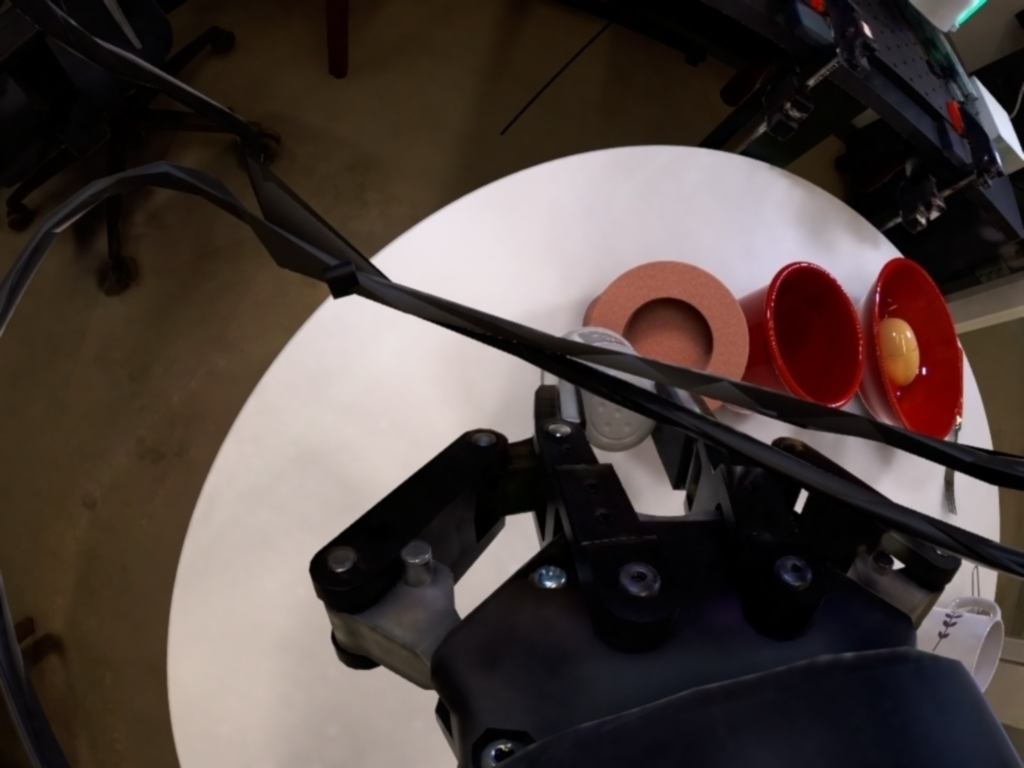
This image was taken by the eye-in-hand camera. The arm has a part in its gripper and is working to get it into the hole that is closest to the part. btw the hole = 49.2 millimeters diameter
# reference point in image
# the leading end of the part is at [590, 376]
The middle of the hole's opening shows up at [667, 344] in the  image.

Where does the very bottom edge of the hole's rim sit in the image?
[664, 389]
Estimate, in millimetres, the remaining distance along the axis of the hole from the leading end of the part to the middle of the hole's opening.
Can't tell exactly from nearly end-on: probably 31 to 59 mm. A side view would help.
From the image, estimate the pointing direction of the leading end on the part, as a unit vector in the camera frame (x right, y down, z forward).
[0.03, -0.17, 0.99]
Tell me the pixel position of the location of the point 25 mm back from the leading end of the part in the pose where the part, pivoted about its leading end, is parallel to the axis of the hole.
[576, 389]
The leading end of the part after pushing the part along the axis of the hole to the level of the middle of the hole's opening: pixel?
[609, 359]
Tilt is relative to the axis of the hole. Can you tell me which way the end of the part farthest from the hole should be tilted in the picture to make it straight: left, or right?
Left
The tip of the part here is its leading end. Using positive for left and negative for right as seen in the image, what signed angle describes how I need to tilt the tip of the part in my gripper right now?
-20°
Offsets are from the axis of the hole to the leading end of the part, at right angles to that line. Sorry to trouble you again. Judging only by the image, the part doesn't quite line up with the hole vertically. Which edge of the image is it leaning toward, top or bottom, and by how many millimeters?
Bottom, 10.4 mm
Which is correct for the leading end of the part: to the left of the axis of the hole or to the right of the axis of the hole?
left
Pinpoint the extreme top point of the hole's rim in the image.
[669, 297]
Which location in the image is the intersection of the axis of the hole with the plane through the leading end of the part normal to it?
[659, 359]
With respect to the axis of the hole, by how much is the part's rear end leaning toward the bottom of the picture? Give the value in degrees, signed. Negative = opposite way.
-4
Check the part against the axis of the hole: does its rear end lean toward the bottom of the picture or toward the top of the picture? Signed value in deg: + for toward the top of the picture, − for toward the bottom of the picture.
4
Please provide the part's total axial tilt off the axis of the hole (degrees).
20
